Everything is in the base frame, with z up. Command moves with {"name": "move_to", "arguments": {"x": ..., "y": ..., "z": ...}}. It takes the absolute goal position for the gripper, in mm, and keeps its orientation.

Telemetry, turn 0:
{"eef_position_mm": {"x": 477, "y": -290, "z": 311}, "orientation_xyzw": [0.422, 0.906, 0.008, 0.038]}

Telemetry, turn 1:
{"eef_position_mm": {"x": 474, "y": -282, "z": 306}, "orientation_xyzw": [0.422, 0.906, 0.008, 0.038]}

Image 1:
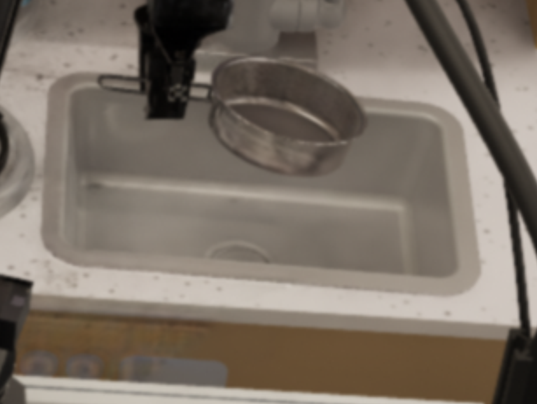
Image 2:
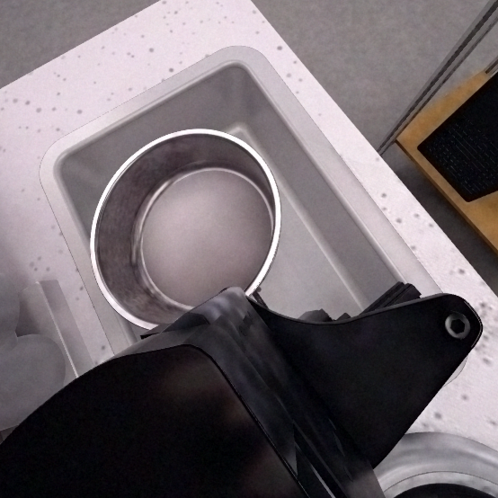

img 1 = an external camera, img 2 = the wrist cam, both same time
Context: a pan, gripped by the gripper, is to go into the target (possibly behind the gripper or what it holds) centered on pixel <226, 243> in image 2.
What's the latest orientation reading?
[0.422, 0.906, 0.008, 0.038]
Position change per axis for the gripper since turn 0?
{"x": -3, "y": 8, "z": -5}
